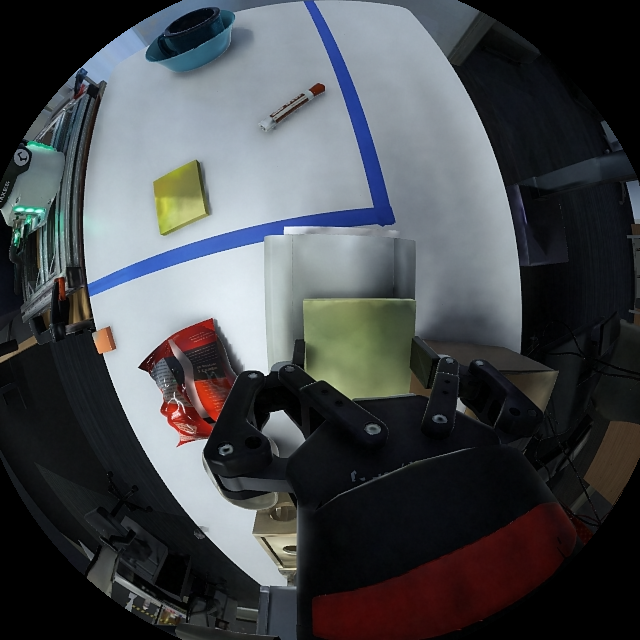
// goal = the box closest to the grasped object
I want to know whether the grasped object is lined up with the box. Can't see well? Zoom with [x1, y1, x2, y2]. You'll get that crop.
[180, 170, 570, 560]
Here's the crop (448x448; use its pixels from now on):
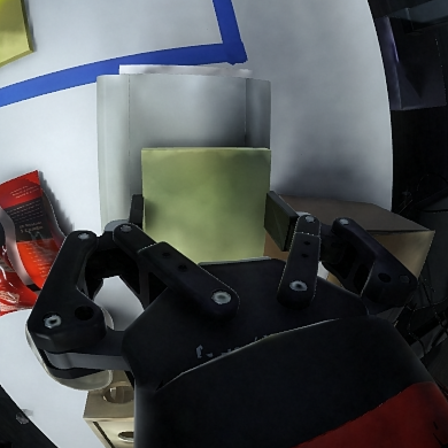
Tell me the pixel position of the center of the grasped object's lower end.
(205, 208)
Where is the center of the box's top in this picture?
(187, 162)
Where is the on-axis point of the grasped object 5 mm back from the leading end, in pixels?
(207, 211)
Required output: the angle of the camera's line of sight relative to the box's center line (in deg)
11°
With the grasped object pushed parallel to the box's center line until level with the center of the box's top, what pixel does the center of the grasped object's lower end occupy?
(204, 206)
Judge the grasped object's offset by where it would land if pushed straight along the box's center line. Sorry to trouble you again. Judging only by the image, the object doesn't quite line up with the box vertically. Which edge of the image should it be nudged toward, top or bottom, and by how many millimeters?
Top, 28.4 mm
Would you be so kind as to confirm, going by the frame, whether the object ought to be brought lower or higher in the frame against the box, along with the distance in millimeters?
Higher, 28.4 mm
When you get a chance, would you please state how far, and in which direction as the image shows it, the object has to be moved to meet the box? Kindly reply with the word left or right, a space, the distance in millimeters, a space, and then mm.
left 11.6 mm
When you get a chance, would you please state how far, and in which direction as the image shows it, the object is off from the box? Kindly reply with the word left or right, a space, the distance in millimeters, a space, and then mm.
right 11.6 mm
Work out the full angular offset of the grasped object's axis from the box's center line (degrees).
1°
